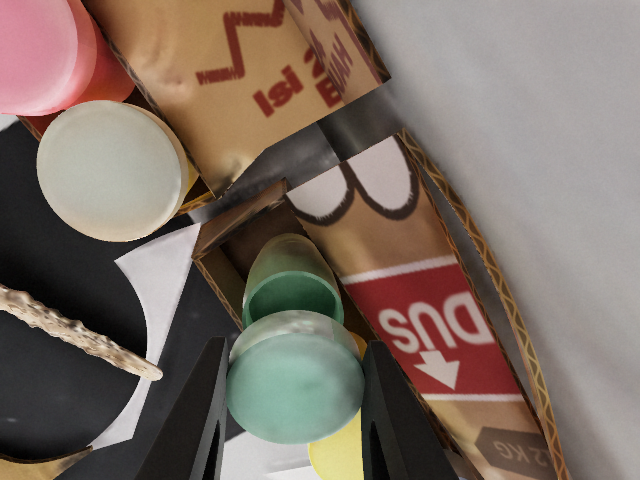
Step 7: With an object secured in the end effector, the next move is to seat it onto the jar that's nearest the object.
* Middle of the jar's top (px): [293, 319]
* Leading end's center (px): [295, 366]
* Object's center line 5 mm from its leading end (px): [295, 380]
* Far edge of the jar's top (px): [296, 365]
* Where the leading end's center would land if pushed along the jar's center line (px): [294, 348]
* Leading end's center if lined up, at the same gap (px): [294, 334]
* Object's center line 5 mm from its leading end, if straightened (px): [296, 377]
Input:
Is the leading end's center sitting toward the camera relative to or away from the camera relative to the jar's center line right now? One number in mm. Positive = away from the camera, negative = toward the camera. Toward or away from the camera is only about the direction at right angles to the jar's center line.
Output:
8.0
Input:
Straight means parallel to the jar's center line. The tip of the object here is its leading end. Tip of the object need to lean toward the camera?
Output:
No
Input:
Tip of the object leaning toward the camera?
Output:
Yes
